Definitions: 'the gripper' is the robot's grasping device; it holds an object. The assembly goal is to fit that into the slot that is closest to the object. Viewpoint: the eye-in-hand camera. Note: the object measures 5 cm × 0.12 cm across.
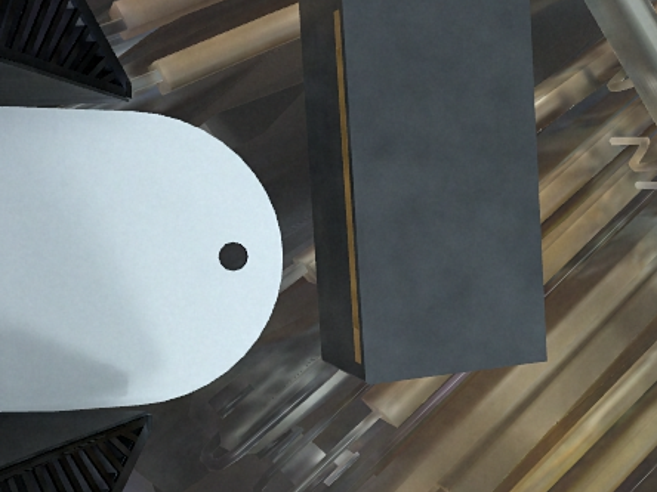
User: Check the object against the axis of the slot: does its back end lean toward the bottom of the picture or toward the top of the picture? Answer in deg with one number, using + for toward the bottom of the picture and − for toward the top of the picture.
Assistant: -3
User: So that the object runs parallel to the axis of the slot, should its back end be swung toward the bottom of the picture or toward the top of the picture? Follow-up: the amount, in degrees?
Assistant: 3° down
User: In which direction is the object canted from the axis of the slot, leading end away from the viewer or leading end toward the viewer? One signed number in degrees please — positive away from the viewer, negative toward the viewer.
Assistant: 1
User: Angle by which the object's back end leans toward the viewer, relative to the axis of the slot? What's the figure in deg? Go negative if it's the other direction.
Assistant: 1
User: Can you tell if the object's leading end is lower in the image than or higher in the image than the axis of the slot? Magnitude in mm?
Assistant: 11.3 mm lower
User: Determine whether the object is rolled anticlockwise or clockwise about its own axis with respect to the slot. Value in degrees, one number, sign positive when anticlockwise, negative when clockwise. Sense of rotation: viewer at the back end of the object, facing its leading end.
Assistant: 4
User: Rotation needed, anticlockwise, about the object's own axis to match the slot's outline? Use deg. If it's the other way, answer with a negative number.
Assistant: -4
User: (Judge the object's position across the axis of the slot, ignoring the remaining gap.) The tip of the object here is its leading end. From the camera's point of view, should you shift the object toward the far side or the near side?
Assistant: The near side
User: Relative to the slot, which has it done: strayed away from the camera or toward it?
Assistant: away
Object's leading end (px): (281, 255)
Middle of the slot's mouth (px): (347, 188)
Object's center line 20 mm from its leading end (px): (166, 257)
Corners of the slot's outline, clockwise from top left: (336, 47), (340, 45), (358, 329), (353, 327)
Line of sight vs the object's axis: 76°
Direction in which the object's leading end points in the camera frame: [0.88, -0.02, 0.47]
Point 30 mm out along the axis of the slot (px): (176, 198)
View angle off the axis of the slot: 74°
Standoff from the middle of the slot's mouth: 12.3 mm
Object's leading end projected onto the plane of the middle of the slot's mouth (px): (348, 250)
